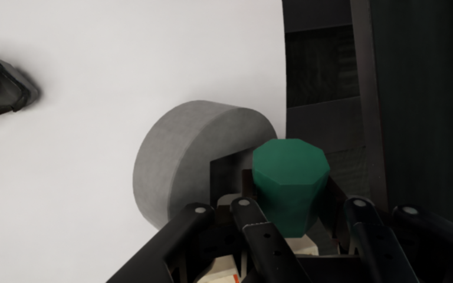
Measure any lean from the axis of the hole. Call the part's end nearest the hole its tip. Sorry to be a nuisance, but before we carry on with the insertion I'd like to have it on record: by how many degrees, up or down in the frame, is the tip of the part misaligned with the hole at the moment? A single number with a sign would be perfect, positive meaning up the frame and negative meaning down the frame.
+9°

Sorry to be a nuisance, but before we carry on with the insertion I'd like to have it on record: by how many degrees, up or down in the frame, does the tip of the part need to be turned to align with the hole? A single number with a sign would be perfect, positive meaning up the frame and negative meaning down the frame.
-9°

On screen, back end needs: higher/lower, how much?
Higher, 9°

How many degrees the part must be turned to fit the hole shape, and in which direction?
13° clockwise

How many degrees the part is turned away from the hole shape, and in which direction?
13° counterclockwise

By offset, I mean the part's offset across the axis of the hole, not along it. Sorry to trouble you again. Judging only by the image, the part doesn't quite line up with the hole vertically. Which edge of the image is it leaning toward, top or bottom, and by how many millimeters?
Top, 13.2 mm

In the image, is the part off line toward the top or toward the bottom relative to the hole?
Toward the top

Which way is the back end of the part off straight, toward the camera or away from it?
Away from the camera, by 7°.

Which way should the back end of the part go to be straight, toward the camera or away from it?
Toward the camera, by 7°.

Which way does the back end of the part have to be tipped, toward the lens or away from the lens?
Toward the lens

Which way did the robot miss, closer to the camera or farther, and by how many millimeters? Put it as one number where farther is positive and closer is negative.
+5.2 mm

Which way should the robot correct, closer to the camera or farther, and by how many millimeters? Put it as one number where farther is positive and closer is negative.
-5.2 mm
